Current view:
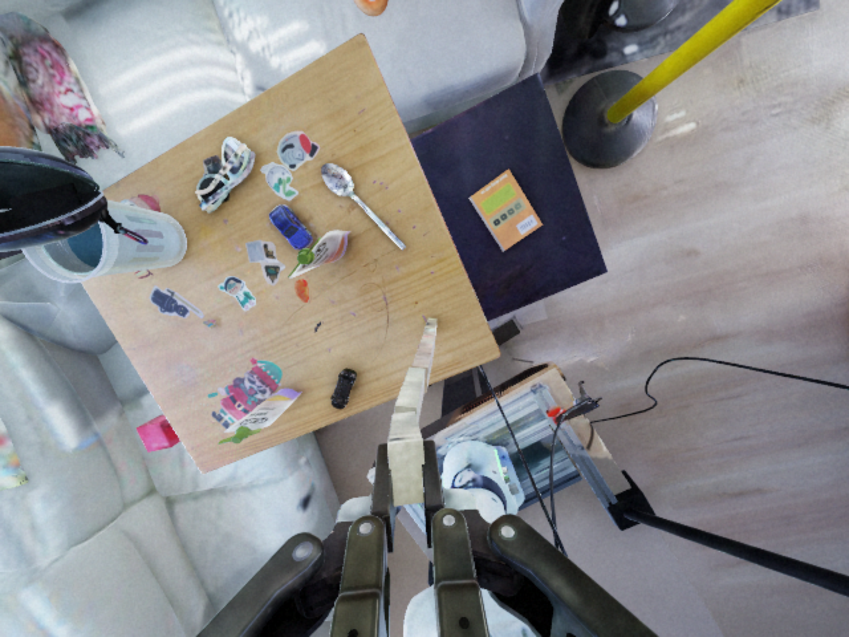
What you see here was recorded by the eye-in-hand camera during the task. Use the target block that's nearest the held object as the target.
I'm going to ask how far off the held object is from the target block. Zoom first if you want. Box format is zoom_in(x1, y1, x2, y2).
zoom_in(270, 370, 530, 630)
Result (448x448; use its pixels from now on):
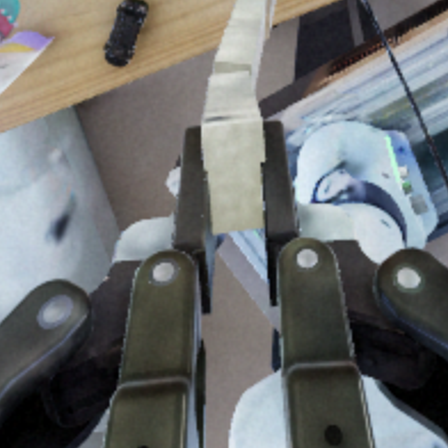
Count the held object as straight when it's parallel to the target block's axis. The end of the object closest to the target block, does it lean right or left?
It leans left.
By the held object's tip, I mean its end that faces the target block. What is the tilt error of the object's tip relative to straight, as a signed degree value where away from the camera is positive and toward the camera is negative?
+20°
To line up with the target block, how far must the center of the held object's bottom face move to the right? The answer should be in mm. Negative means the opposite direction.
-2
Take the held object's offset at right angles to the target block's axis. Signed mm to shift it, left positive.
2 mm
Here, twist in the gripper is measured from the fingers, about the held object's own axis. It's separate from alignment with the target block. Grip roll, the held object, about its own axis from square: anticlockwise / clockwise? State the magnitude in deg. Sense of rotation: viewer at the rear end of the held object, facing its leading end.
anticlockwise, 2°
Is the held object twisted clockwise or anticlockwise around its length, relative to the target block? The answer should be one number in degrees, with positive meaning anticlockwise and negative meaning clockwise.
8
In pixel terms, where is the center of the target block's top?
(231,92)
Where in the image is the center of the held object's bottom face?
(231,106)
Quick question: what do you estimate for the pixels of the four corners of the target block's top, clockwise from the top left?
(213,60), (252,64), (249,122), (211,119)
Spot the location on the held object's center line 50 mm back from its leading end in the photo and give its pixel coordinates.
(234,147)
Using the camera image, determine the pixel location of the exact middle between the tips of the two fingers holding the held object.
(236,152)
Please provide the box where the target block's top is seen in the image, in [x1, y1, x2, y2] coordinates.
[211, 60, 252, 122]
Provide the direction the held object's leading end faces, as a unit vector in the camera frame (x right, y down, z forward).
[-0.08, 0.12, 0.99]
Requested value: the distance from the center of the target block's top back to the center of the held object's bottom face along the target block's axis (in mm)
7 mm
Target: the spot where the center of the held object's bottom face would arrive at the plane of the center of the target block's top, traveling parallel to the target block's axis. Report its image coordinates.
(234,96)
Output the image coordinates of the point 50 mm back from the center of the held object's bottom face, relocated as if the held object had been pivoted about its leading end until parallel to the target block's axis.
(206,203)
